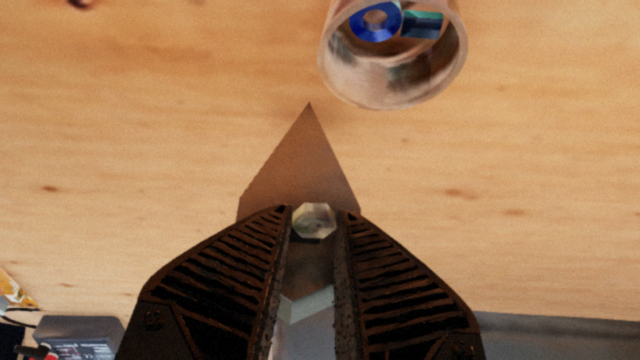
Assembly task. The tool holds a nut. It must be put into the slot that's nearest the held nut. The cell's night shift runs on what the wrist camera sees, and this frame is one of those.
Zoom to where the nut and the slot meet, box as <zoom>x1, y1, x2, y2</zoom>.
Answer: <zoom>250, 170, 380, 300</zoom>
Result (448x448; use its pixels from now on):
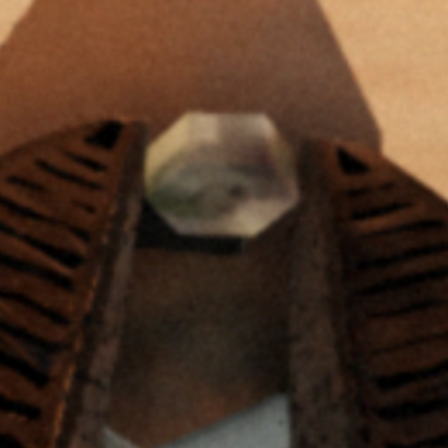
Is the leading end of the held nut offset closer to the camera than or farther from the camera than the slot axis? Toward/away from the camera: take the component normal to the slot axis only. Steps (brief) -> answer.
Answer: Leading end at (215, 210), slot at (165, 216)
Gap along the axis ≈ 5.6 mm
Pushed straight in, it lands at (211, 241)
Its miss has a component of 19.3 px closer to the camera
Scale that way ≈ 9.61 px/mm
Offset = 19.3 / 9.61 = 2.0 mm
Answer: Closer
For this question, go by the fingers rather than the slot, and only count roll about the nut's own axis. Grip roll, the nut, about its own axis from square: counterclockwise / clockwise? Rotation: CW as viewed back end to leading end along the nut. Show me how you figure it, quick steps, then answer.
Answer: Across its leading end, its midline runs from (169, 209) to (262, 211)
Square in the fingers, that would run from (169, 205) to (262, 215)
So it's rolled about 6° counterclockwise
Answer: Counterclockwise
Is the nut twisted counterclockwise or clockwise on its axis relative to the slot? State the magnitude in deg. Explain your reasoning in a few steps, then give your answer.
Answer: Across its leading end, its midline runs from (169, 209) to (262, 211)
Matched to the slot, that would run from (169, 206) to (262, 214)
So it's rolled about 5° counterclockwise
Answer: Counterclockwise, 5 degrees
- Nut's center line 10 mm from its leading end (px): (225, 147)
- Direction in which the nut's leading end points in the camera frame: [-0.10, 0.61, 0.78]
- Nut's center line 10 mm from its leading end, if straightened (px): (224, 150)
